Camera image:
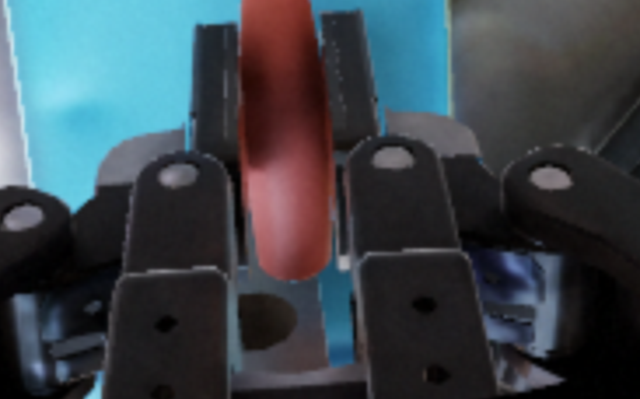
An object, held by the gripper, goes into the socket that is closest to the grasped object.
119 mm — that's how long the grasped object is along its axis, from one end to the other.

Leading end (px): (295, 267)
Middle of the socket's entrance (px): (251, 321)
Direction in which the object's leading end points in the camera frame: [0.06, 0.95, 0.31]
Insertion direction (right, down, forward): [0.06, 0.94, 0.32]
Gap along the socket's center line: 7.5 mm
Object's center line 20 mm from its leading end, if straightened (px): (287, 159)
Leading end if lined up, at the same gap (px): (248, 282)
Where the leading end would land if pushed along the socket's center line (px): (298, 305)
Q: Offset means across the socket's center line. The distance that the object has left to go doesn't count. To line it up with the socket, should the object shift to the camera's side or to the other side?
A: the camera's side
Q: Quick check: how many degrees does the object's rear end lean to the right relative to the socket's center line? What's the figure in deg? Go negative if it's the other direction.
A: 0.3
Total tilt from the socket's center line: 0.8°
